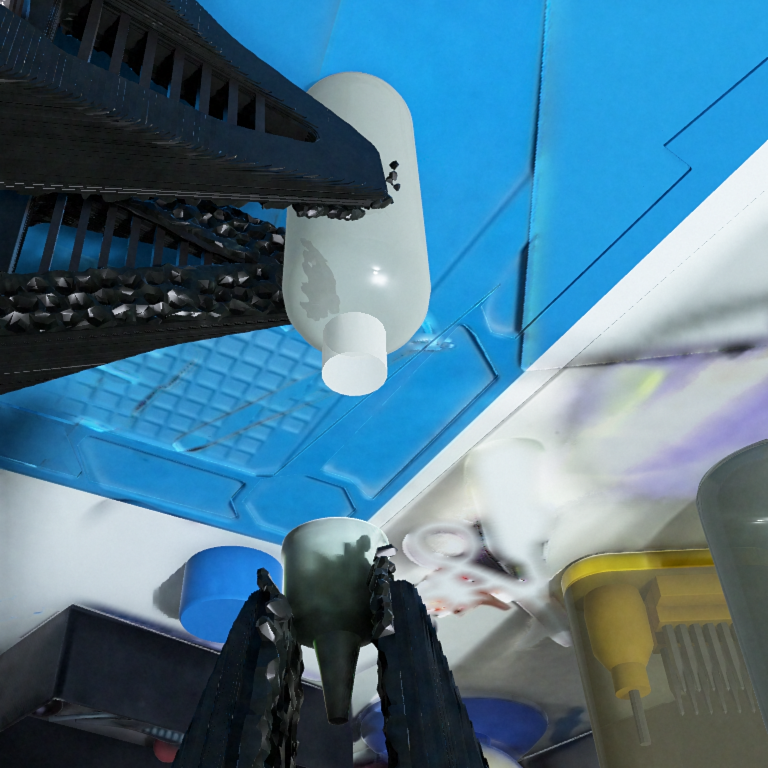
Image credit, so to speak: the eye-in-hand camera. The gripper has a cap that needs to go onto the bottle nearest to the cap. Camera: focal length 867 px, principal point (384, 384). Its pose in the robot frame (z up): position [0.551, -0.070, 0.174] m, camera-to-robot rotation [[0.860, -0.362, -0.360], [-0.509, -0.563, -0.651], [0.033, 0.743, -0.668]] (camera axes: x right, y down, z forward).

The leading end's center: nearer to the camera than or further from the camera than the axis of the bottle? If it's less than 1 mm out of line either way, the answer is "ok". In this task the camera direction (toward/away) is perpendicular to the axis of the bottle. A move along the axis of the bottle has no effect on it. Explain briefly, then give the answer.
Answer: Leading end at (335, 546), bottle at (354, 374)
Gap along the axis ≈ 33.9 mm
Pushed straight on, it lands at (336, 366)
Its miss has a component of 8.1 px nearer to the camera
Scale that way ≈ 4.15 px/mm
Offset = 8.1 / 4.15 = 2.0 mm
Answer: Nearer
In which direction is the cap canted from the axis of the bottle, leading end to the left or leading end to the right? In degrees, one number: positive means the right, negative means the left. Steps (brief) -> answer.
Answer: Leading end at (335, 546)
20 mm back along its center line: (338, 689)
If it were straight, that would be at (334, 689)
The difference has a component of 3.9 px to the right
At about 8.24 px/mm, that's 3.9 / 8.24 = 0.5 mm
Its rear end leans asin(0.5 / 20) = 1° that way, so its leading end points to the left
Answer: -1
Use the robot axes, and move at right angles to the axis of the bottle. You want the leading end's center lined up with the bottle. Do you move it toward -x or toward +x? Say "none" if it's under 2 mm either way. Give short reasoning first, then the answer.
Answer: Move to the right ≈ 3.0 mm, along [0.85, -0.53, 0.00]
Move further from the camera ≈ 1.9 mm, along [-0.53, -0.85, 0.00]
x: 3.0 × 0.85 + 1.9 × -0.53 = 1.5 mm
Answer: none
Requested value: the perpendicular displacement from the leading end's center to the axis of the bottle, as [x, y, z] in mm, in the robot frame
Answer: [1.5, -3.2, 0.0]
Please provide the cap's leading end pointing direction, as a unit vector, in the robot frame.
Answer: [-0.02, 0.01, -1.00]
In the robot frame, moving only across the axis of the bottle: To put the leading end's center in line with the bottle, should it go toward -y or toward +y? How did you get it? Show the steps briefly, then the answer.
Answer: Move to the right ≈ 3.0 mm, along [0.85, -0.53, 0.00]
Move further from the camera ≈ 1.9 mm, along [-0.53, -0.85, 0.00]
y: 3.0 × -0.53 + 1.9 × -0.85 = -3.2 mm
Answer: -y
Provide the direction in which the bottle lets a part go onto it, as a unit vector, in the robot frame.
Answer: [0.00, 0.00, -1.00]
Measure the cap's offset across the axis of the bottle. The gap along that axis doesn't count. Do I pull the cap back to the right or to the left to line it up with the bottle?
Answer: right
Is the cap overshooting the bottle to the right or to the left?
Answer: left
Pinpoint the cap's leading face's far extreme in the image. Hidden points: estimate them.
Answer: (336, 574)
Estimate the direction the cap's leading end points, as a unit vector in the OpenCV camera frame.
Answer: [-0.06, -0.74, 0.67]
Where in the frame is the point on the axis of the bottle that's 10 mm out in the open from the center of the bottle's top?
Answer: (355, 421)
